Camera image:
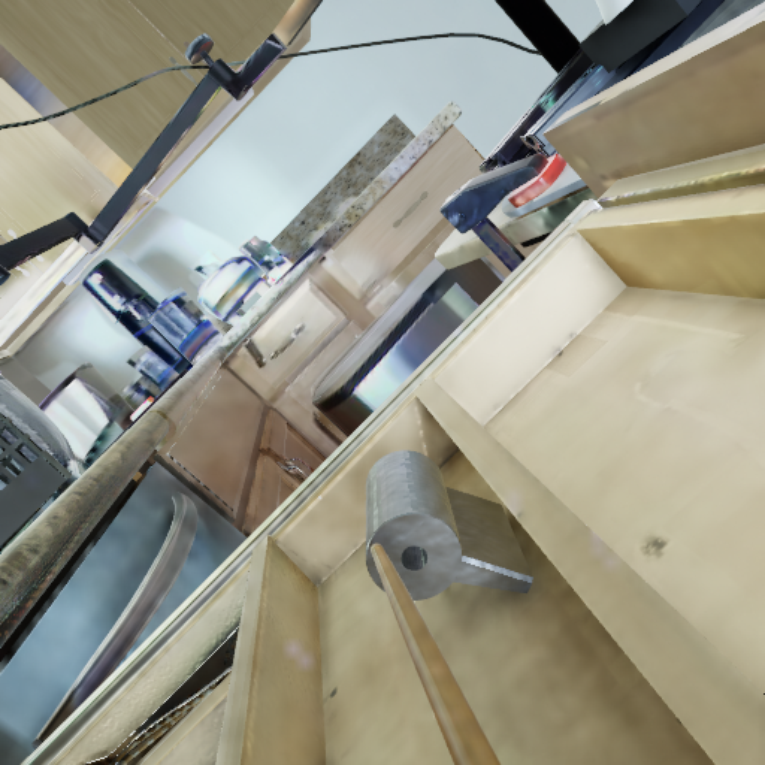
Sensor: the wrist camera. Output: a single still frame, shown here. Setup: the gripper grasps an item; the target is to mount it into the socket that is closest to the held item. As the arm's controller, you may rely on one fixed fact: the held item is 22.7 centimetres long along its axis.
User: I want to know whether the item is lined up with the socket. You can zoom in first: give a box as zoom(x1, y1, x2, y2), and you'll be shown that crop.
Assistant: zoom(280, 490, 440, 650)
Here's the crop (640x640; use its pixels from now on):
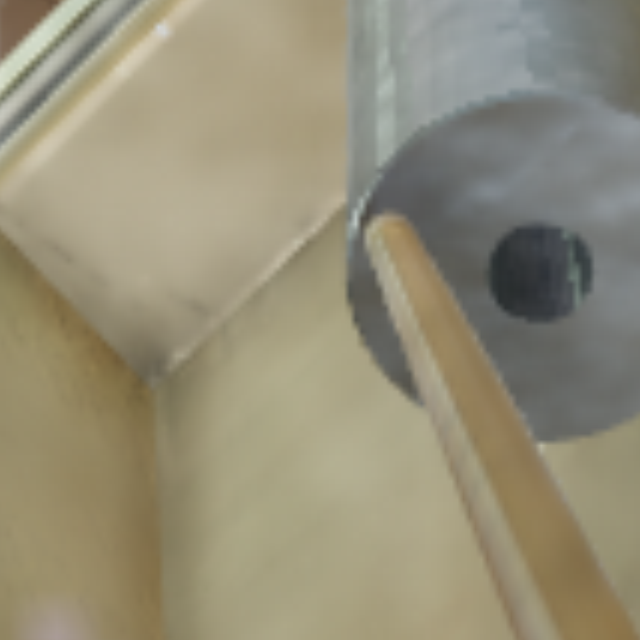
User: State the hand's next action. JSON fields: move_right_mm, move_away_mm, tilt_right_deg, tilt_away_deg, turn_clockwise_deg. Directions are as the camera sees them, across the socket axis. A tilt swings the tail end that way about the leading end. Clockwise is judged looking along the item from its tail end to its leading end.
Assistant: {"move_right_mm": 9.7, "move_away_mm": 4.1, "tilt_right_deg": -10, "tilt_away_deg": 3, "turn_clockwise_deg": 0}
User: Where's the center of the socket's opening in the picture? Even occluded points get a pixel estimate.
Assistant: (540, 273)
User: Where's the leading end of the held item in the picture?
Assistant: (389, 235)
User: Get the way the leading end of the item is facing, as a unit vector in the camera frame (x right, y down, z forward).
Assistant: [-0.20, -0.19, 0.96]
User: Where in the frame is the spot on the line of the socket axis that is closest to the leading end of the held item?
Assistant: (541, 279)
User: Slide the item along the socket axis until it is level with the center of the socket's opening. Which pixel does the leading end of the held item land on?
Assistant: (388, 229)
